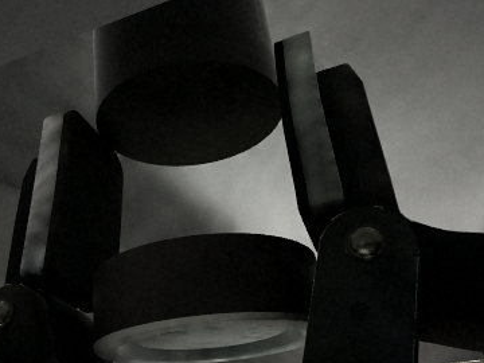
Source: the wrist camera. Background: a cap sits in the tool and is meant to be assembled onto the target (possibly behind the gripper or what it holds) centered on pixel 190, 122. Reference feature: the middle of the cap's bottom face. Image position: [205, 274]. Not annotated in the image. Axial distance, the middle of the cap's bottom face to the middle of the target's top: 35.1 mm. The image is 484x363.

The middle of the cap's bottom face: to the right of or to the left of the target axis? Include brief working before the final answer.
Leading end at [205, 274], target at [190, 122]
Gap along the axis ≈ 35.1 mm
Pushed straight on, it lands at [187, 114]
Its miss has a component of 2.9 px left
Scale that way ≈ 4.69 px/mm
Offset = 2.9 / 4.69 = 0.6 mm
Answer: Left
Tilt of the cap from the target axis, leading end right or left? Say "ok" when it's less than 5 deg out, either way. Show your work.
Leading end at [205, 274]
10 mm back along its center line: [210, 329]
If it were straight, that would be at [211, 329]
The difference has a component of 1.1 px left
At about 5.66 px/mm, that's 1.1 / 5.66 = 0.2 mm
Its rear end leans asin(0.2 / 10) = 1° that way, so its leading end points right
Answer: ok
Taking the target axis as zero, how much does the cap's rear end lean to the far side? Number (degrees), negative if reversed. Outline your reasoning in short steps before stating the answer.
Leading end at [205, 274]
10 mm back along its center line: [210, 329]
If it were straight, that would be at [211, 329]
The difference has a component of 0.3 px to the near side
At about 0.96 px/mm, that's 0.3 / 0.96 = 0.3 mm
Its rear end leans asin(0.3 / 10) = 2° that way, so its leading end points to the far side
Answer: -2
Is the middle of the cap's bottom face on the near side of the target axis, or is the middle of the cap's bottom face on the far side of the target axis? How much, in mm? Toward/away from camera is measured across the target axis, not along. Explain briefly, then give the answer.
Leading end at [205, 274], target at [190, 122]
Gap along the axis ≈ 35.1 mm
Pushed straight on, it lands at [187, 114]
Its miss has a component of 8.5 px to the near side
Scale that way ≈ 2.6 px/mm
Offset = 8.5 / 2.6 = 3.3 mm
Answer: 3.3 mm to the near side
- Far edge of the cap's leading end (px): [208, 302]
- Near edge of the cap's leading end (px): [200, 234]
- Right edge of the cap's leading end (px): [314, 264]
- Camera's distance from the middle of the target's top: 11.2 cm
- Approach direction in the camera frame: [-0.10, -0.92, 0.38]
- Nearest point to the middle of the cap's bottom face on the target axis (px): [208, 279]
